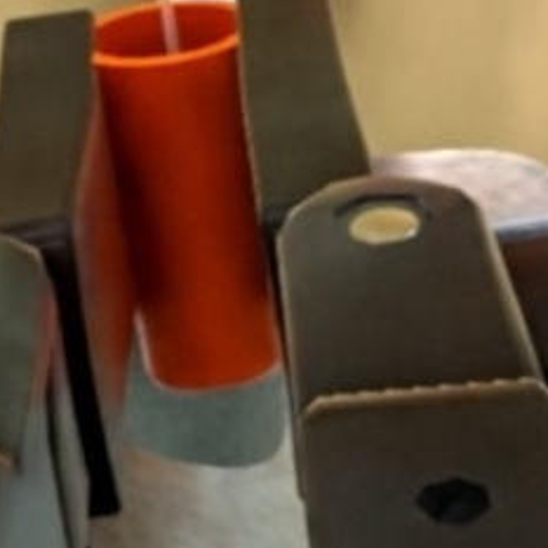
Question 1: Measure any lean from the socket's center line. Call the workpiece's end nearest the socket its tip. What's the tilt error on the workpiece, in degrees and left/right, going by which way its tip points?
24° right
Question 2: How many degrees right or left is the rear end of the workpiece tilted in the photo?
24° left.
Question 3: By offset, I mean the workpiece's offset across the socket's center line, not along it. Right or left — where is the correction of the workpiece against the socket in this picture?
Left
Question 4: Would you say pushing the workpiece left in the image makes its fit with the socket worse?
No
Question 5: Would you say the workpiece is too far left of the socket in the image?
No
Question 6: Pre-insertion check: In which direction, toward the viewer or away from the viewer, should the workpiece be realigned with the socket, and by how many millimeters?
Away from the viewer, 2 mm
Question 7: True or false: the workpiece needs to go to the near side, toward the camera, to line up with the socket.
False
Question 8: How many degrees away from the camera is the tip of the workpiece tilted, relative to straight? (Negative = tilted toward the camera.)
-11°
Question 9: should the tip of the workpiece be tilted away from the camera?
yes
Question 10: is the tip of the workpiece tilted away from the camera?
no
